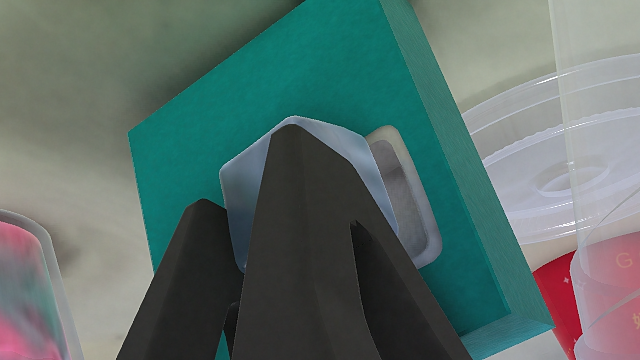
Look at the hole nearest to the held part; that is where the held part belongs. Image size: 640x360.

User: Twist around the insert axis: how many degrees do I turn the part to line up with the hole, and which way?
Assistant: 3°, counterclockwise
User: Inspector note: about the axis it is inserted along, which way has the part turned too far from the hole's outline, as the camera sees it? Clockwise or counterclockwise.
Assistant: clockwise
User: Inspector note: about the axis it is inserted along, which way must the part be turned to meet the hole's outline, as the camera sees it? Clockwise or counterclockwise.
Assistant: counterclockwise
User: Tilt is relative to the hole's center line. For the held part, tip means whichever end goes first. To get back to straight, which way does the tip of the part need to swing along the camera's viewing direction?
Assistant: Away from the camera
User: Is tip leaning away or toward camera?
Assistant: toward
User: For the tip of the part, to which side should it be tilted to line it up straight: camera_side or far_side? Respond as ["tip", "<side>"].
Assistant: ["tip", "far_side"]
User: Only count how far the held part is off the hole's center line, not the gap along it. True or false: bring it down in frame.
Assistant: True
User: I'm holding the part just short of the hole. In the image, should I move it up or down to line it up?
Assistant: down
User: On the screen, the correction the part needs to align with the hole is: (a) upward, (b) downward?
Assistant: (b) downward
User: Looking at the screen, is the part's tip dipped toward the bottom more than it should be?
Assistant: No
